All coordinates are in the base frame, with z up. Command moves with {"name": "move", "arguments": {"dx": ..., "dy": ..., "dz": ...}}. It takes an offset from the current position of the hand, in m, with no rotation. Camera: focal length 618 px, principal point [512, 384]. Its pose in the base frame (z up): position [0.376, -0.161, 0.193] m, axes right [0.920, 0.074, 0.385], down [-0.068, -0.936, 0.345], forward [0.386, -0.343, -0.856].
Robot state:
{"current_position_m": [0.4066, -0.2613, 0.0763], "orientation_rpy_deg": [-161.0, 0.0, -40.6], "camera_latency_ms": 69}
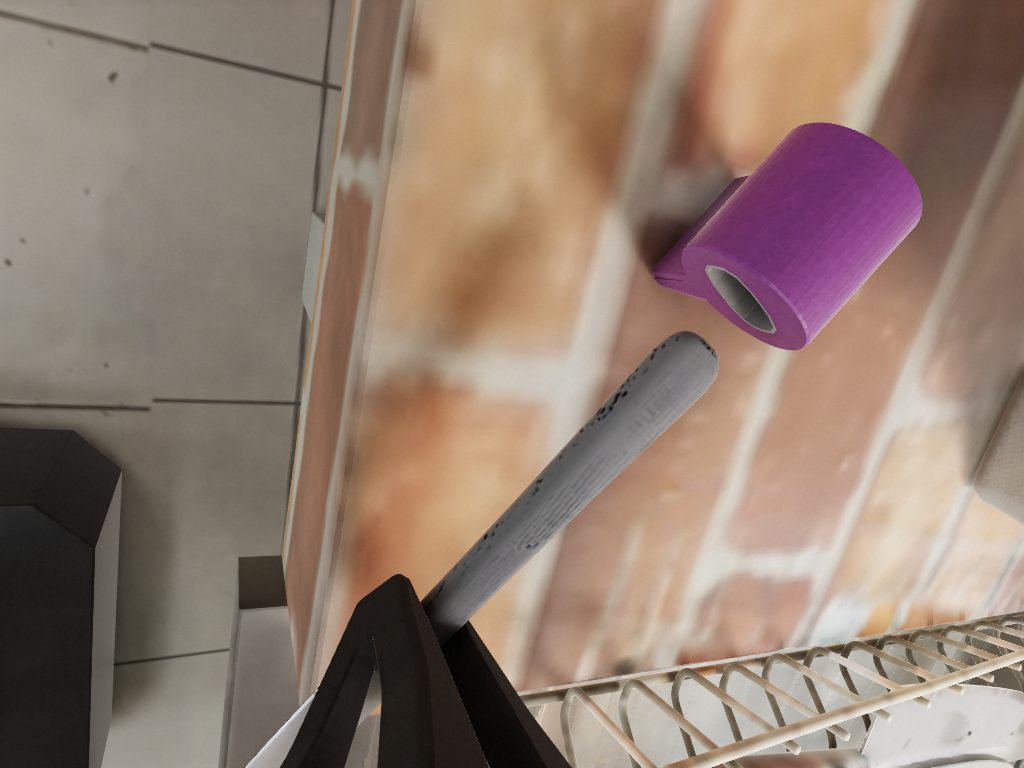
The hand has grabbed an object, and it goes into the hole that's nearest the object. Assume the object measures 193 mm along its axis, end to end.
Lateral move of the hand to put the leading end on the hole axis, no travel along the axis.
{"name": "move", "arguments": {"dx": -0.0005, "dy": 0.0004, "dz": -0.0004}}
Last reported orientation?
[-161.0, 0.0, -40.6]
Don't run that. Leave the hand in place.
{"name": "move", "arguments": {"dx": 0.0000, "dy": 0.0000, "dz": 0.0000}}
